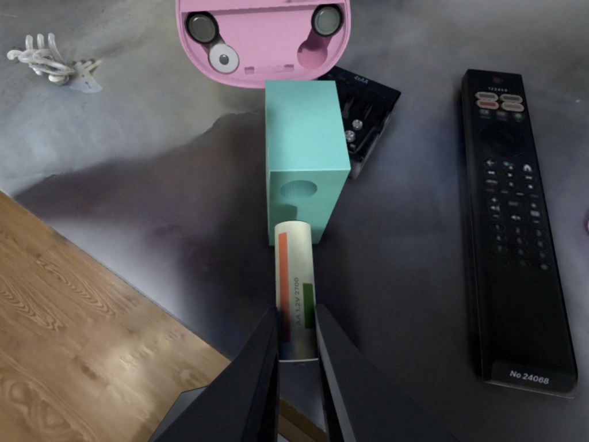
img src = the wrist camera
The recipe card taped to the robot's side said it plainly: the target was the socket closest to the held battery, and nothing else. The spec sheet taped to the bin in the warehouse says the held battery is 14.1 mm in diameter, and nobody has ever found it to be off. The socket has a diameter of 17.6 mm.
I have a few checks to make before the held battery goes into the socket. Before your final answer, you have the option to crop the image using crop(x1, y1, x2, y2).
crop(130, 70, 420, 360)
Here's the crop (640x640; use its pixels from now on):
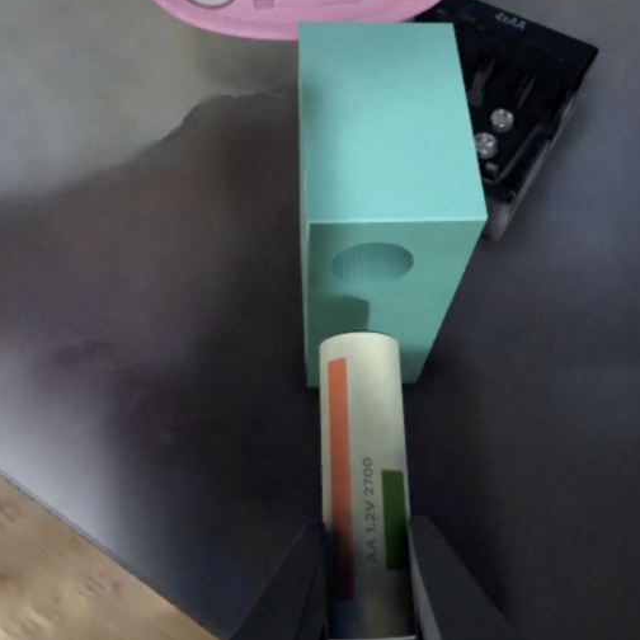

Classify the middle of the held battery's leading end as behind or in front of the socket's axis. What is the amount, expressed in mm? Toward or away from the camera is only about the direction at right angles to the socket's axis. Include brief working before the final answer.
Leading end at [358, 342], socket at [372, 265]
Gap along the axis ≈ 22.9 mm
Pushed straight in, it lands at [350, 234]
Its miss has a component of 31.9 px toward the viewer
Scale that way ≈ 2.59 px/mm
Offset = 31.9 / 2.59 = 12.3 mm
Final answer: In front, 12.3 mm

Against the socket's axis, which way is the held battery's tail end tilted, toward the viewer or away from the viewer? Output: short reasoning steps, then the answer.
If it were straight, the held battery would be seen about 66° from end-on
It's seen about 69° from end-on
Its tail end leans 69 - 66 = 3° away from the viewer, so its leading end points toward the viewer
Final answer: Away
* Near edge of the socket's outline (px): [370, 242]
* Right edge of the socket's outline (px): [413, 261]
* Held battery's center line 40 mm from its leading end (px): [369, 579]
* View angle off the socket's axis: 60 degrees
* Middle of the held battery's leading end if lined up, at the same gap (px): [381, 366]
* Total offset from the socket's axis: 12.9 mm
